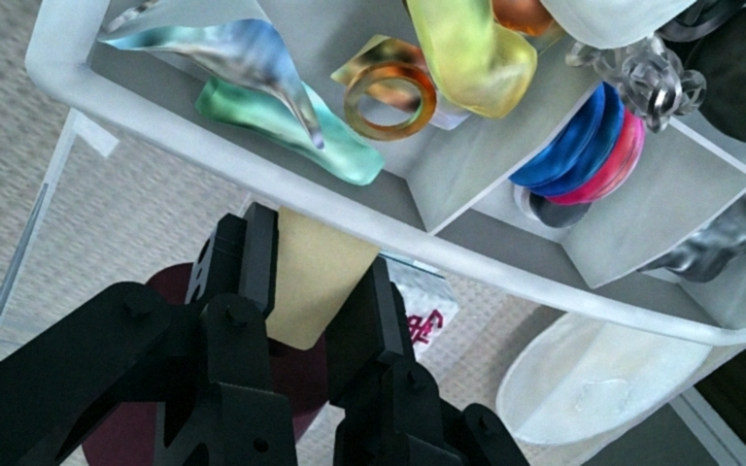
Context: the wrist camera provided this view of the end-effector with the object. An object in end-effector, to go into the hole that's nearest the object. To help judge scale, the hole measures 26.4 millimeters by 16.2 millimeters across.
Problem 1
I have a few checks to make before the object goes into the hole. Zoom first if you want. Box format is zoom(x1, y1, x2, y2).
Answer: zoom(120, 136, 450, 466)
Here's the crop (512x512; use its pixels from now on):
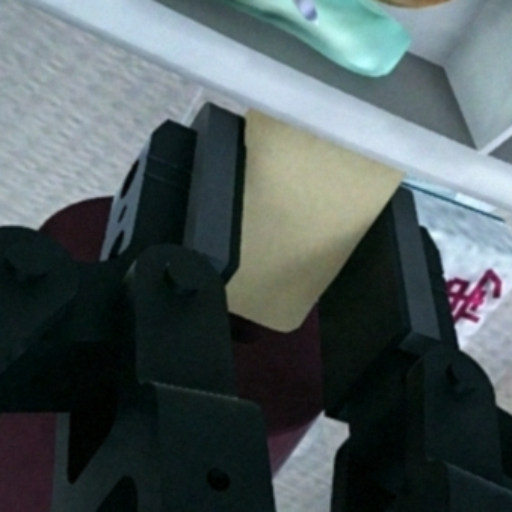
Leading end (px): (230, 288)
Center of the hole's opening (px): (194, 302)
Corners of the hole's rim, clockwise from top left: (125, 257), (251, 289), (263, 347), (129, 317)
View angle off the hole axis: 54°
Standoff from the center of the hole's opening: 13.5 mm
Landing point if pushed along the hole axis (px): (196, 343)
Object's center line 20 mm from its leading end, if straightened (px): (284, 202)
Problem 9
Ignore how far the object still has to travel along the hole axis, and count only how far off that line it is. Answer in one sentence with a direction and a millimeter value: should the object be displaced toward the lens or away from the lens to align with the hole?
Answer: It should be displaced 9.9 mm away from the lens.
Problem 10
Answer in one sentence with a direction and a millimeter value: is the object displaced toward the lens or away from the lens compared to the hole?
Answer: It is displaced 9.9 mm toward the lens.
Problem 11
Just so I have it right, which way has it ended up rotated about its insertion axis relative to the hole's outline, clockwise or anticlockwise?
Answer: Clockwise
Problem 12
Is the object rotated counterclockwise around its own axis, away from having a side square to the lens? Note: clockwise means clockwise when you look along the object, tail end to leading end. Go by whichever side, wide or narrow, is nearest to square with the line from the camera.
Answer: Yes
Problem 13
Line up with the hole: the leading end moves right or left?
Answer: Left
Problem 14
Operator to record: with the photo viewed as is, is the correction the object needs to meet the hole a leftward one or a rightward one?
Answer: Leftward
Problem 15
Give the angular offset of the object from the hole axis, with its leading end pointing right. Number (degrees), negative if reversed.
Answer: -1
